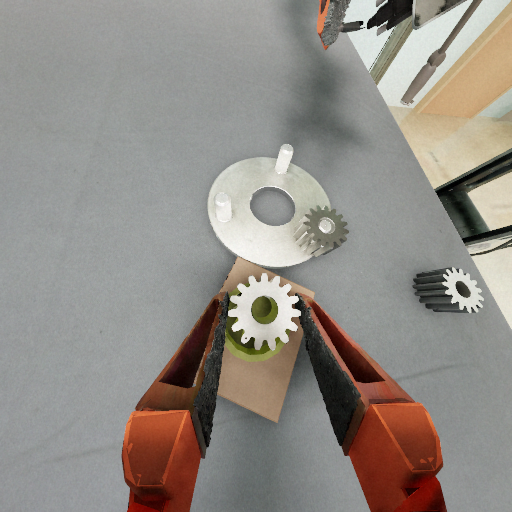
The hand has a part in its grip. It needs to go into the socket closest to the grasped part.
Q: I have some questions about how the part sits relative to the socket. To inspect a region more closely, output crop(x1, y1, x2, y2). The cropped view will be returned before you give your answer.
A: crop(170, 200, 330, 360)
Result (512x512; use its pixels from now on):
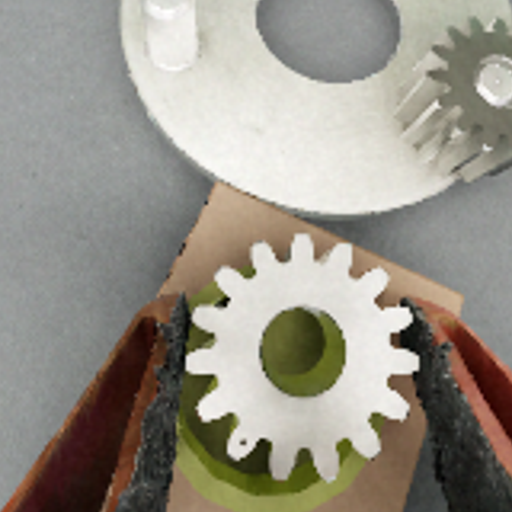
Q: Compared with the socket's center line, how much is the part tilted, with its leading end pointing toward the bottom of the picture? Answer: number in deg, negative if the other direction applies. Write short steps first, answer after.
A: Leading end at (292, 340)
20 mm back along its center line: (300, 348)
If it were straight, that would be at (309, 342)
The difference has a component of 5.9 px toward the bottom of the picture
At about 5.6 px/mm, that's 5.9 / 5.6 = 1.1 mm
Its rear end leans asin(1.1 / 20) = 3° that way, so its leading end points toward the top of the picture
Answer: -3
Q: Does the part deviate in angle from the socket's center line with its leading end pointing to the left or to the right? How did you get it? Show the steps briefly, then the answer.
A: Leading end at (292, 340)
20 mm back along its center line: (300, 348)
If it were straight, that would be at (309, 342)
The difference has a component of 9.2 px to the left
At about 5.2 px/mm, that's 9.2 / 5.2 = 1.8 mm
Its rear end leans asin(1.8 / 20) = 5° that way, so its leading end points to the right
Answer: right
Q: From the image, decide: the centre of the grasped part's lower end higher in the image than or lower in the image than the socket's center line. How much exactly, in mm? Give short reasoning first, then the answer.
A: Leading end at (292, 340), socket at (275, 380)
Gap along the axis ≈ 2.8 mm
Pushed straight in, it lands at (290, 340)
Its miss has a component of 40.3 px toward the top of the picture
Scale that way ≈ 4.61 px/mm
Offset = 40.3 / 4.61 = 8.7 mm
Answer: higher, 8.7 mm
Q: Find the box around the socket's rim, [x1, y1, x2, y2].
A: [173, 279, 372, 495]
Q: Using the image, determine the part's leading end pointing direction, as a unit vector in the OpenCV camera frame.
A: [-0.04, 0.26, 0.97]
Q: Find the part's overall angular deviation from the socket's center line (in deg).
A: 6°
